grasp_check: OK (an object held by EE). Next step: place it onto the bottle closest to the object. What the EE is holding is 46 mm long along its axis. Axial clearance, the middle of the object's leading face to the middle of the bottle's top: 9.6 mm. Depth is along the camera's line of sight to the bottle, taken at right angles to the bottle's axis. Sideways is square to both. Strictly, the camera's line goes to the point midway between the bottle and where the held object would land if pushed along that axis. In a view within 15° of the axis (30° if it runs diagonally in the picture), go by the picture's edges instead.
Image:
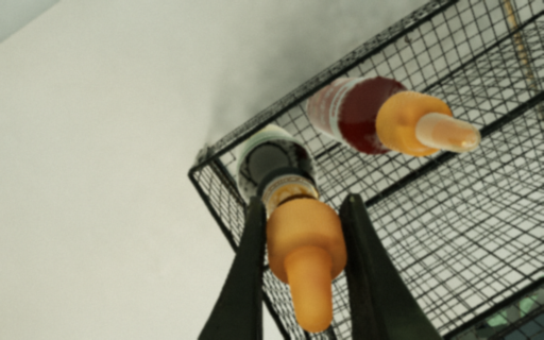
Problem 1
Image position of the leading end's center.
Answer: (303, 228)
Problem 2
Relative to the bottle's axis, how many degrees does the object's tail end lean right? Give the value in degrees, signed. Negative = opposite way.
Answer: -13.3
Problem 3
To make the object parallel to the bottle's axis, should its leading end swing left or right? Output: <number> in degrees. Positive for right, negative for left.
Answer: -13.3
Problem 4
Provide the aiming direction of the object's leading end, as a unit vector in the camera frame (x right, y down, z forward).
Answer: [0.01, -0.49, 0.87]
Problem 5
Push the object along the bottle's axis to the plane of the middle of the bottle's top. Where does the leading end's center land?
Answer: (298, 219)
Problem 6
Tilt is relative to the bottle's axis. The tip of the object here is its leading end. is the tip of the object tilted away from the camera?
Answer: no
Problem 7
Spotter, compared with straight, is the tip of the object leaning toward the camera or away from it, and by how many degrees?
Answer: Toward the camera, 9.1°
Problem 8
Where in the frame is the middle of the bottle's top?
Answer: (299, 219)
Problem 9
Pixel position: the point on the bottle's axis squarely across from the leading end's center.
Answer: (304, 229)
